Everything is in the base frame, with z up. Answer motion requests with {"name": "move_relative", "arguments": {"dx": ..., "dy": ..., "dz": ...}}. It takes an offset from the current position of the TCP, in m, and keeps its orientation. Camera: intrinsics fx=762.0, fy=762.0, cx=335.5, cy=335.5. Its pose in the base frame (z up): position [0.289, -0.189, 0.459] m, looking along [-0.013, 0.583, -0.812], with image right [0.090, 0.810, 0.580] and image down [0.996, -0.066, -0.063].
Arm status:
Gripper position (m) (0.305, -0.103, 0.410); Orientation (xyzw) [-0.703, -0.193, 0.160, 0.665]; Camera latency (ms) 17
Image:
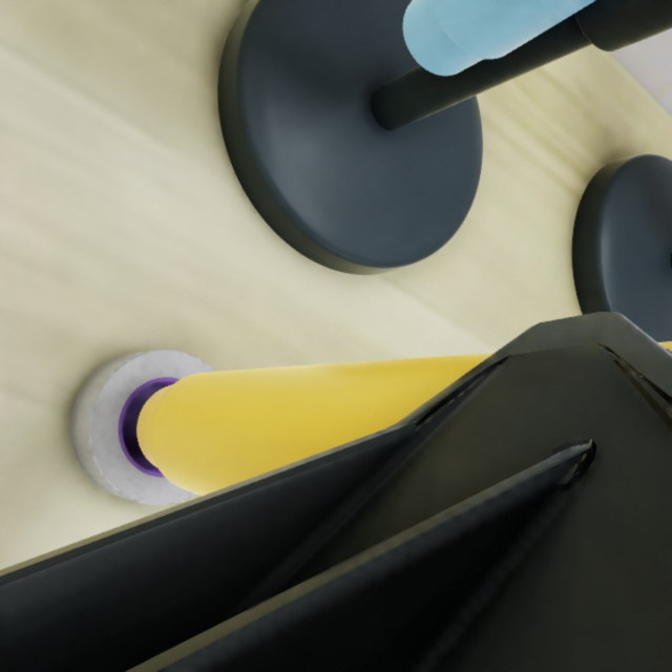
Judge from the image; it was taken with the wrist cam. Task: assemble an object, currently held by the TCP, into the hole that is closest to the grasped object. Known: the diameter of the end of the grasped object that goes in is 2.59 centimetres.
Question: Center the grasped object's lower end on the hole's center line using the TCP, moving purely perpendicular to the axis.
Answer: {"name": "move_relative", "arguments": {"dx": 0.000, "dy": 0.002, "dz": 0.000}}
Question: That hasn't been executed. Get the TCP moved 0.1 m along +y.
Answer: {"name": "move_relative", "arguments": {"dx": 0.000, "dy": 0.100, "dz": 0.000}}
